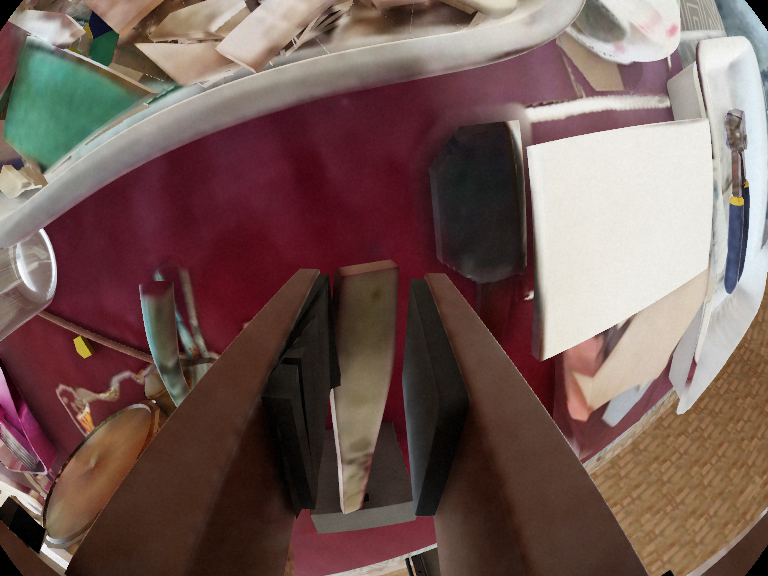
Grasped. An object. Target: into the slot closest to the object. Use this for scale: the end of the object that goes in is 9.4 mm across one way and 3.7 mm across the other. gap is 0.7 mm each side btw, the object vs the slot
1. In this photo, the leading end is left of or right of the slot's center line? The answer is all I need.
left
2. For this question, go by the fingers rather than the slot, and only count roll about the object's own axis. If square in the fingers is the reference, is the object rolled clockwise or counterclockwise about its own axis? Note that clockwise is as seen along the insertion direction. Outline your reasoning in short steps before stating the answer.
Across its leading end, its midline runs from (342, 511) to (360, 504)
Square in the fingers, that would run from (341, 507) to (361, 508)
So it's rolled about 27° counterclockwise
Answer: counterclockwise
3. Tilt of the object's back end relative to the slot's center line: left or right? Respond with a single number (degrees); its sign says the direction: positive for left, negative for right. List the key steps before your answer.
Leading end at (351, 508)
50 mm back along its center line: (354, 452)
If it were straight, that would be at (337, 436)
The difference has a component of 14.4 px right
At about 2.98 px/mm, that's 14.4 / 2.98 = 4.8 mm
Its back end leans asin(4.8 / 50) = 6° that way, so its leading end points left
Answer: -6
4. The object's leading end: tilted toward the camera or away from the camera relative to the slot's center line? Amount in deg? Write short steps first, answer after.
If it were straight, the object would be seen about 31° from end-on
It's seen about 22° from end-on
Its back end leans 31 - 22 = 9° toward the camera, so its leading end points away from the camera
Answer: 9° away
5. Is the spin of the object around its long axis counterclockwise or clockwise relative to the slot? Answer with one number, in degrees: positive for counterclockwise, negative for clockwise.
17
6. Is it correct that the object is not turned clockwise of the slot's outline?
Yes
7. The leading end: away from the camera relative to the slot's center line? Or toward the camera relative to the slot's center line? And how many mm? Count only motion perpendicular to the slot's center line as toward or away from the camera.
9.0 mm toward
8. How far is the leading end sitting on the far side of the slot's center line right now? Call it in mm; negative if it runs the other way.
-9.0
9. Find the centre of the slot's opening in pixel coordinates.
(357, 498)
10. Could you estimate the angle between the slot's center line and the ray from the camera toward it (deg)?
32
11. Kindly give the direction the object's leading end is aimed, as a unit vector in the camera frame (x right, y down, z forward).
[-0.10, 0.88, 0.47]
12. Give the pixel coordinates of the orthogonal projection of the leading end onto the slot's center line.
(356, 491)
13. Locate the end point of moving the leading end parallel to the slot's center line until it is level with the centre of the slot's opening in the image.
(352, 514)
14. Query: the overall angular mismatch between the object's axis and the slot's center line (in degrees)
11
